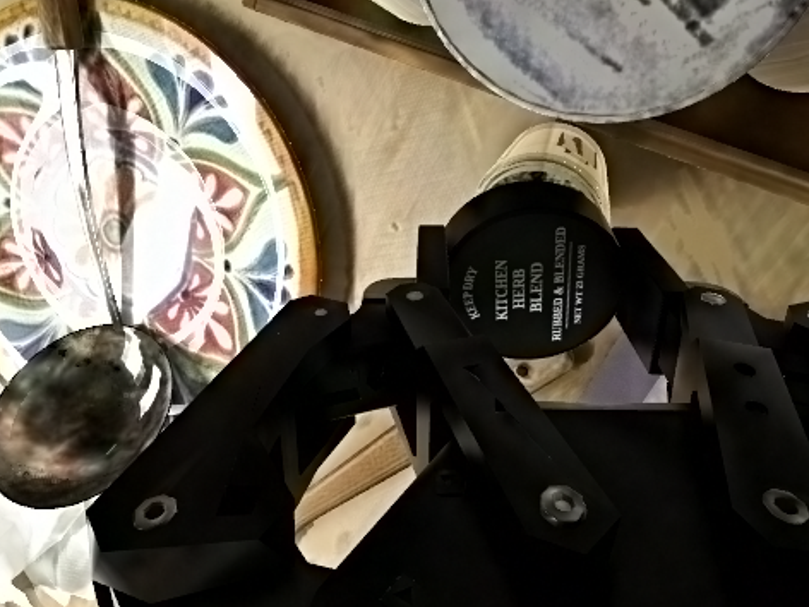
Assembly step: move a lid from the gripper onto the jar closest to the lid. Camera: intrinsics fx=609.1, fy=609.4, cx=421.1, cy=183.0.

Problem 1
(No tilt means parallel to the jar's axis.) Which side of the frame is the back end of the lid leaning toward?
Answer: Right
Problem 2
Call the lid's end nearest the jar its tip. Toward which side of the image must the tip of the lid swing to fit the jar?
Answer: Right
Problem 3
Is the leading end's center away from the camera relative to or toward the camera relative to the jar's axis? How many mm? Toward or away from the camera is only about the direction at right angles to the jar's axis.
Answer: Toward, 0.1 mm
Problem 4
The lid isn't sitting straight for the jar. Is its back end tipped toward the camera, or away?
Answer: Away
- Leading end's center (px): (524, 258)
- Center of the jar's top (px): (534, 232)
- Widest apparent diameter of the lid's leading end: 179 px
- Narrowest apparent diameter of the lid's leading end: 146 px
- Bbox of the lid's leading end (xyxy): [435, 179, 613, 327]
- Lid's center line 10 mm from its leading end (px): (530, 280)
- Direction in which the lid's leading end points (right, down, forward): [0.00, -0.46, 0.89]
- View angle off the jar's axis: 18°
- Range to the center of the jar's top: 19.7 cm
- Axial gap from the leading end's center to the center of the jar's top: 25.8 mm
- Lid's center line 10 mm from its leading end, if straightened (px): (520, 271)
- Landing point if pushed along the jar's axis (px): (533, 231)
